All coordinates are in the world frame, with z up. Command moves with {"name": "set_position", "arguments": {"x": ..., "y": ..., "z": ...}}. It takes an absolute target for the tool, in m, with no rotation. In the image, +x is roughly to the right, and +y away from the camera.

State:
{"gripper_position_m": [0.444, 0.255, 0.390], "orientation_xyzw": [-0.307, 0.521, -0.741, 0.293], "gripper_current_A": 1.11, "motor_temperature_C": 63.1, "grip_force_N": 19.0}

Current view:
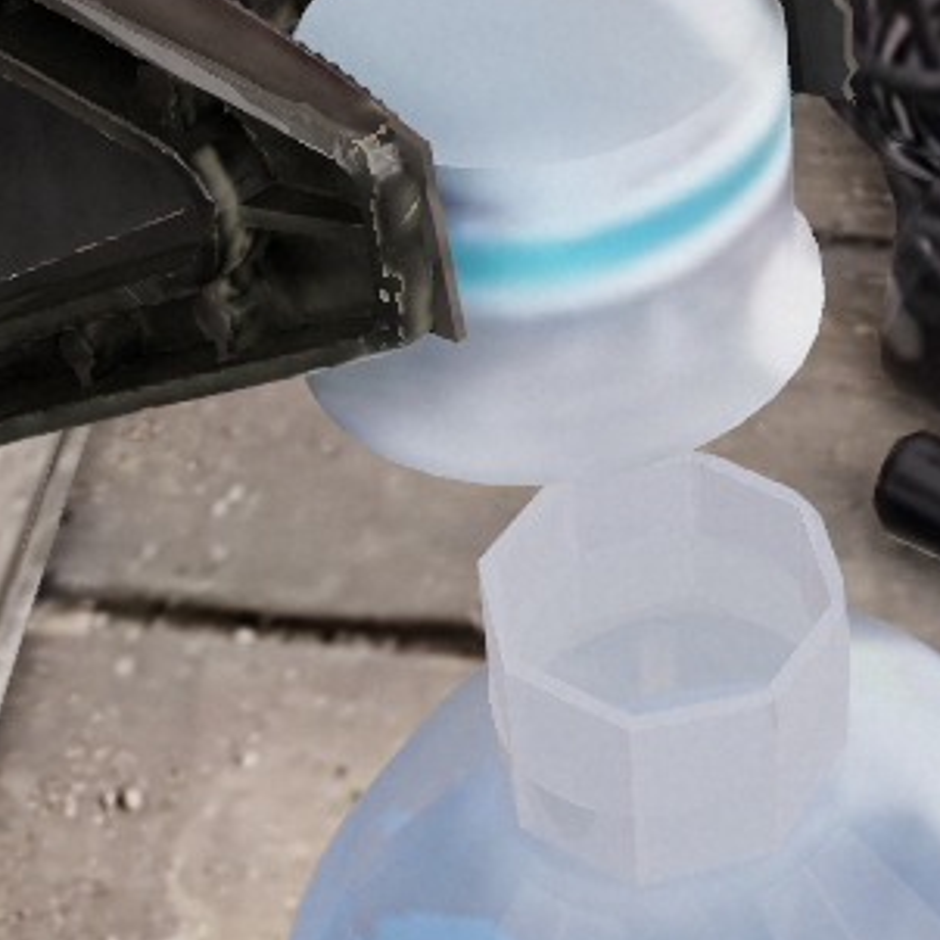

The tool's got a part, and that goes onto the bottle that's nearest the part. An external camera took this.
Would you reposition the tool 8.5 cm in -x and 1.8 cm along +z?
{"name": "set_position", "arguments": {"x": 0.359, "y": 0.255, "z": 0.408}}
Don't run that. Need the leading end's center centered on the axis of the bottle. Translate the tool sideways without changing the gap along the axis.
{"name": "set_position", "arguments": {"x": 0.450, "y": 0.261, "z": 0.390}}
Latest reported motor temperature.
63.1 C
